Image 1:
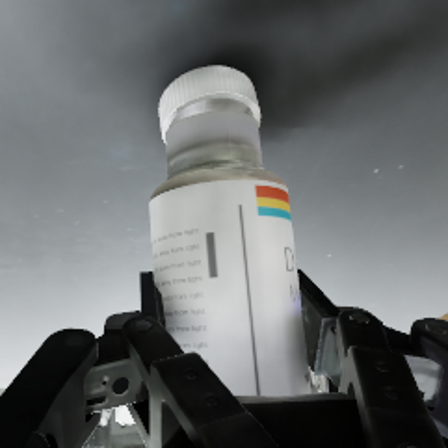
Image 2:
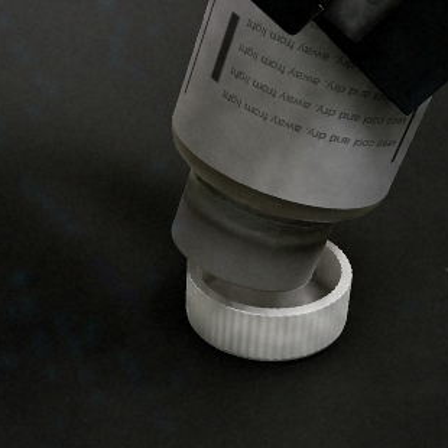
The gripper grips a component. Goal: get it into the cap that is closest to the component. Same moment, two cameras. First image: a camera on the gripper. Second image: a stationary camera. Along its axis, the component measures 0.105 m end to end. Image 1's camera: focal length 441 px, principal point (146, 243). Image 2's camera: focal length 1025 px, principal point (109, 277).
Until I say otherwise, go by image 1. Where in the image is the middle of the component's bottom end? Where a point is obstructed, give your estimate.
(211, 131)
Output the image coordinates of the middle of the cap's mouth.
(210, 129)
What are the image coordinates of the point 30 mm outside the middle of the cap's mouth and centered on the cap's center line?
(222, 192)
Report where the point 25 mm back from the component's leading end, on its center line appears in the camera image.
(216, 195)
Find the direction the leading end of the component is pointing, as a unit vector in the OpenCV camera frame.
[-0.06, -0.98, 0.16]
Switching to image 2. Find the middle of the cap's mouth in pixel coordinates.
(269, 265)
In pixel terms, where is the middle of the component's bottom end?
(242, 248)
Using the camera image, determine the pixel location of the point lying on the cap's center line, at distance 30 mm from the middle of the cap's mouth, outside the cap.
(277, 156)
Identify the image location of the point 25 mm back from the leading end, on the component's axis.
(277, 155)
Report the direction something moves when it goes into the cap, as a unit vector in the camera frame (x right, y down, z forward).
[0.03, 0.82, 0.57]
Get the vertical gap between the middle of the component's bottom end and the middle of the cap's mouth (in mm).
8
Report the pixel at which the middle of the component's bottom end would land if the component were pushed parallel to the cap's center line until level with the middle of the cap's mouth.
(240, 274)
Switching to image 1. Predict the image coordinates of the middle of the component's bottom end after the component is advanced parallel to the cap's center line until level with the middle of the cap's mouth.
(208, 116)
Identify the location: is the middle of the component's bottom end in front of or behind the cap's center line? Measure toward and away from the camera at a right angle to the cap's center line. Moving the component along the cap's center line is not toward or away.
In front
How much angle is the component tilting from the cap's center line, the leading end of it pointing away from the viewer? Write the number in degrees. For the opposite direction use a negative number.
-15
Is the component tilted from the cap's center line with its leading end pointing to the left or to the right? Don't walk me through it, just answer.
Right
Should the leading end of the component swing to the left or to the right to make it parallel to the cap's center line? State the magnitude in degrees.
5° left
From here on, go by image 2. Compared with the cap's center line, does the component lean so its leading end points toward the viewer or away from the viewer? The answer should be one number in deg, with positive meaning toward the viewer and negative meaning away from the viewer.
5
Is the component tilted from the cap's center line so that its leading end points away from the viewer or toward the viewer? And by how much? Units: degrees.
5° toward
